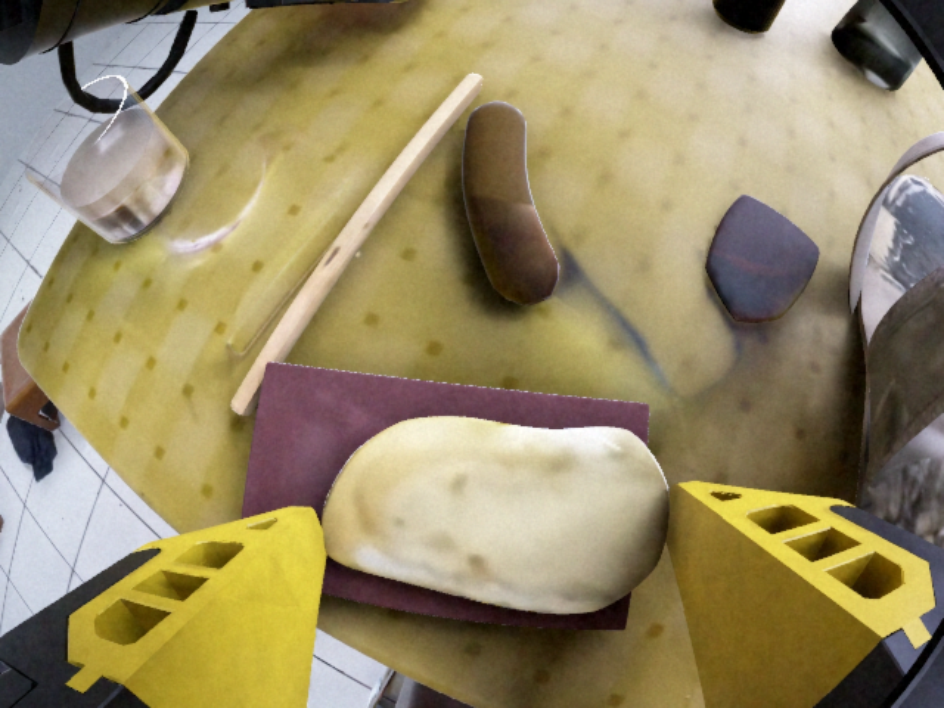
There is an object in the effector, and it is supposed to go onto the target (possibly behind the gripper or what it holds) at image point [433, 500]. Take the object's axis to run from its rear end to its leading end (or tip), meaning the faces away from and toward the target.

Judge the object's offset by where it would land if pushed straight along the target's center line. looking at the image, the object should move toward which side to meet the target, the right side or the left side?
the left side

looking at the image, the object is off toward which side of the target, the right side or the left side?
the right side

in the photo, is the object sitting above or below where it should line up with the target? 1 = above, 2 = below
2

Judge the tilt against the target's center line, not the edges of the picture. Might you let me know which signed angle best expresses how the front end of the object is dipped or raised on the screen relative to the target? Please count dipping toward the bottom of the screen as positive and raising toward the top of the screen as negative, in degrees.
-8°

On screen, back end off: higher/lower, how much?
Lower, 8°
